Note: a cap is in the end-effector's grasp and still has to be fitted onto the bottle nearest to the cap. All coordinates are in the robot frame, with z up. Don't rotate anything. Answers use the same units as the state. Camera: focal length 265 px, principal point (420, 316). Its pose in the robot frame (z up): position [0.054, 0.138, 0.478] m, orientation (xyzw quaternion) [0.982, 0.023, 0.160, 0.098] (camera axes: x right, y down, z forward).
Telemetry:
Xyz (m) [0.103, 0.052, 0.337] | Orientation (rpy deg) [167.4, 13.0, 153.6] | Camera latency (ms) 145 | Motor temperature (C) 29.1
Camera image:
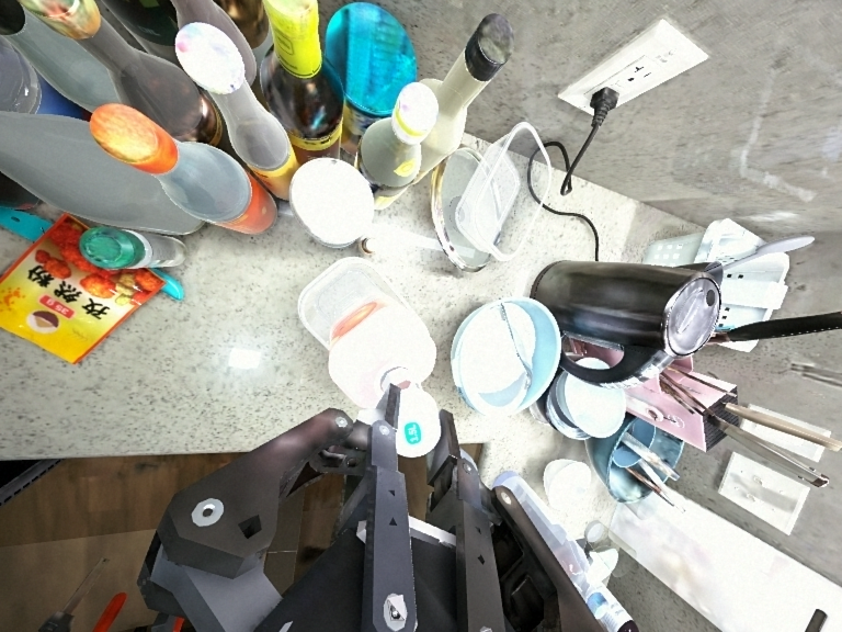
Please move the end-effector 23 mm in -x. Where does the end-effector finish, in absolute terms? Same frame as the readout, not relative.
[0.080, 0.052, 0.337]
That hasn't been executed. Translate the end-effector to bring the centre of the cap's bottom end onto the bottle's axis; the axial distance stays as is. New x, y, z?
[0.103, 0.055, 0.337]
